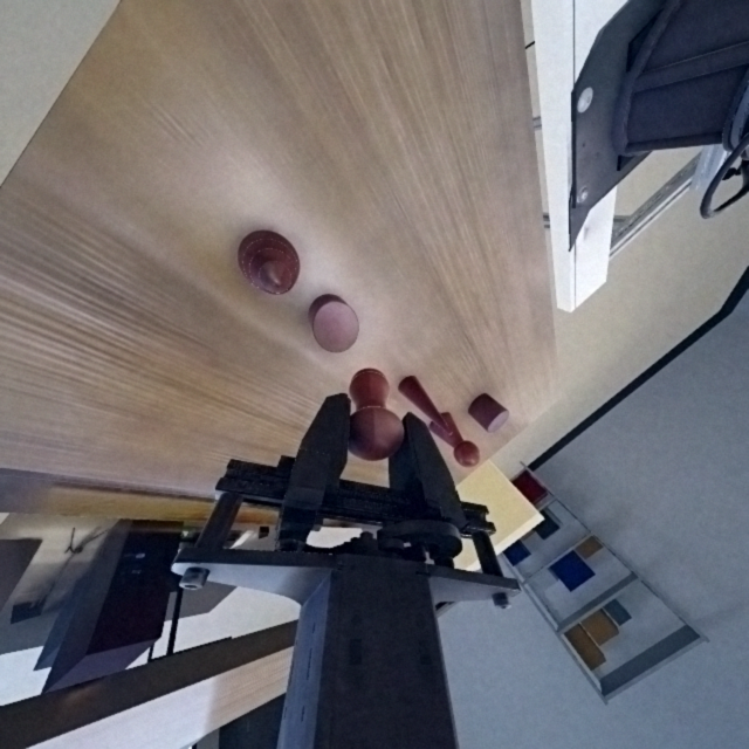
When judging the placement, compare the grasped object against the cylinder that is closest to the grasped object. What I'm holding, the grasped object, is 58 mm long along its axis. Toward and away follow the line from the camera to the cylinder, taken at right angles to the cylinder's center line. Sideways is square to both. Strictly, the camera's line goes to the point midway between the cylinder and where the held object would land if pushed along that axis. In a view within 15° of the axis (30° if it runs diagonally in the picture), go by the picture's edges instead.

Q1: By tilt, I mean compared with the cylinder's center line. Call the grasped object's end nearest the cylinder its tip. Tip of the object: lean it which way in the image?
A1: Left
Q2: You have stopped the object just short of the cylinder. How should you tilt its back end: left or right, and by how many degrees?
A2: Right, 14°
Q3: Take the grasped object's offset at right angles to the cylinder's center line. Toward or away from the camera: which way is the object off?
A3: Away from the camera
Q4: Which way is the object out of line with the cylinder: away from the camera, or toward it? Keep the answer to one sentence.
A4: It is out of line away from the camera.
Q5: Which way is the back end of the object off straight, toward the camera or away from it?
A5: Toward the camera, by 16°.
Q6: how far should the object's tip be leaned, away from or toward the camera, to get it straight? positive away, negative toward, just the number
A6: -16°
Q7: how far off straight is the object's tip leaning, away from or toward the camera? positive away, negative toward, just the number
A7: +16°
